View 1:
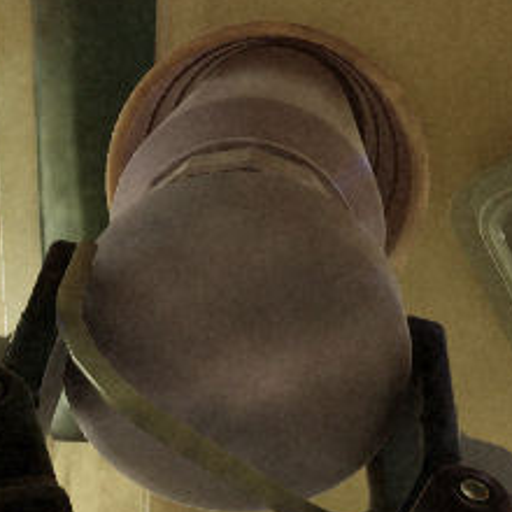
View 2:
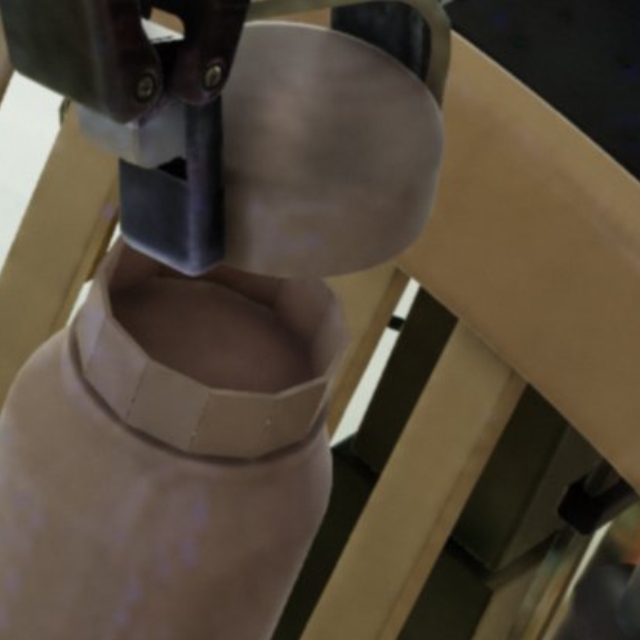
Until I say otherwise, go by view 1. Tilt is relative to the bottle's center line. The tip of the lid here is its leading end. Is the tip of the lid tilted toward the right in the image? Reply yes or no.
no
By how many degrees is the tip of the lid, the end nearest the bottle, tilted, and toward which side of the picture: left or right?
3.4° to the left
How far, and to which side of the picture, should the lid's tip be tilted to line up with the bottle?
3.4° to the right
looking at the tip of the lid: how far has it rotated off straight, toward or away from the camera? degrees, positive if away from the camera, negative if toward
-9.3°
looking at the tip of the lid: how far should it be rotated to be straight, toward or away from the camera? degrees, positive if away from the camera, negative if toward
+9.3°
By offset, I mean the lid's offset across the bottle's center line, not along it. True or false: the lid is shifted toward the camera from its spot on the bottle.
True
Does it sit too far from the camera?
No.
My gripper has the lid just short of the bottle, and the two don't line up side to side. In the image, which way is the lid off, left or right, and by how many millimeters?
Right, 2.1 mm
